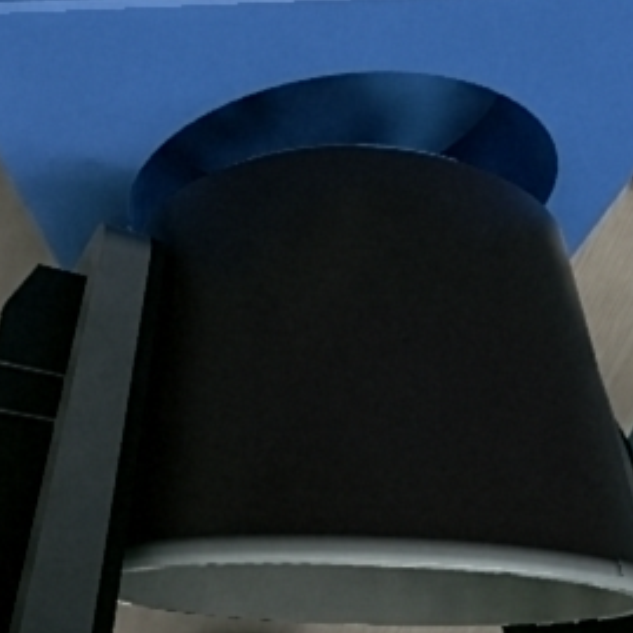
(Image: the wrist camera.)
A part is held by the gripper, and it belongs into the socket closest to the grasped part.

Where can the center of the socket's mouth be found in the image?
(343, 215)

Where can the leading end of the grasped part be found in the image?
(346, 260)

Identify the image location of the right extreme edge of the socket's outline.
(556, 185)

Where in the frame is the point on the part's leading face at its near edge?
(329, 135)

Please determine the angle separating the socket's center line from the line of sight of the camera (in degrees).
60.0

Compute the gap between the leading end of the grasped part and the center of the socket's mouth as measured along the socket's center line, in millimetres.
7

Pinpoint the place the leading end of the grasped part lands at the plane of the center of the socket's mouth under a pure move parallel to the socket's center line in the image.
(340, 215)

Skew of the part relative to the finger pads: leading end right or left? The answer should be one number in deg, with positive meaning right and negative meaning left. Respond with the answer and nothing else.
0.5

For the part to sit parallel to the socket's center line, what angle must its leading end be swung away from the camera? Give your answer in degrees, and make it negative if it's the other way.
-2.7

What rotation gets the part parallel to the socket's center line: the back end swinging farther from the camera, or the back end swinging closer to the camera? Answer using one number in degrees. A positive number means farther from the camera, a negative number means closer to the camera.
2.7

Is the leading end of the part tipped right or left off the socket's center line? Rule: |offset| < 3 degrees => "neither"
right

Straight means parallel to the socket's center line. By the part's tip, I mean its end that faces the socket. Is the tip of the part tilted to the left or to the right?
The tip is tilted to the right.
